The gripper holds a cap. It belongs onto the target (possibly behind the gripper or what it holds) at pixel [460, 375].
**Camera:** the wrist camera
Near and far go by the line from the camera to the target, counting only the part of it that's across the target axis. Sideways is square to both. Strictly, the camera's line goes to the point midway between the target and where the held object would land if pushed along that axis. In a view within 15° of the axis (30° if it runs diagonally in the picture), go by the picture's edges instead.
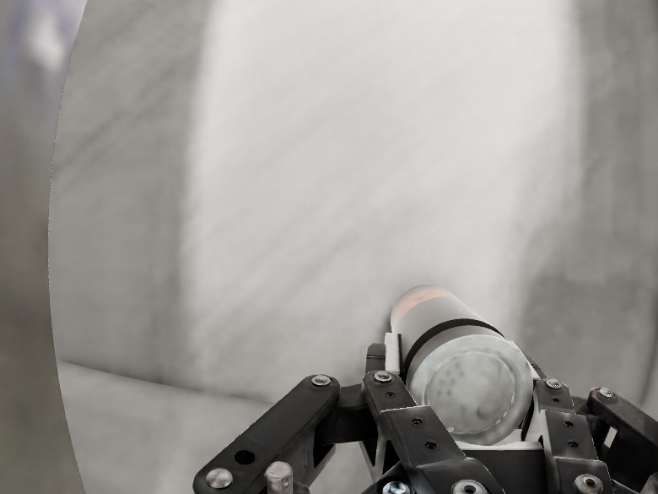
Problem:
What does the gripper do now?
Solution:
Move the cap 2 mm nearer to the camera. Then guide it straight on.
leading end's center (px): (464, 382)
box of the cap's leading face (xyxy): [406, 325, 520, 433]
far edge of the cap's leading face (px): (489, 425)
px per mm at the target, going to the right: 2.9
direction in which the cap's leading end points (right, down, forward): [0.02, -0.12, 0.99]
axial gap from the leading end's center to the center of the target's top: 3 mm
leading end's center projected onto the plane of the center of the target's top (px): (463, 379)
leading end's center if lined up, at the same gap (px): (461, 378)
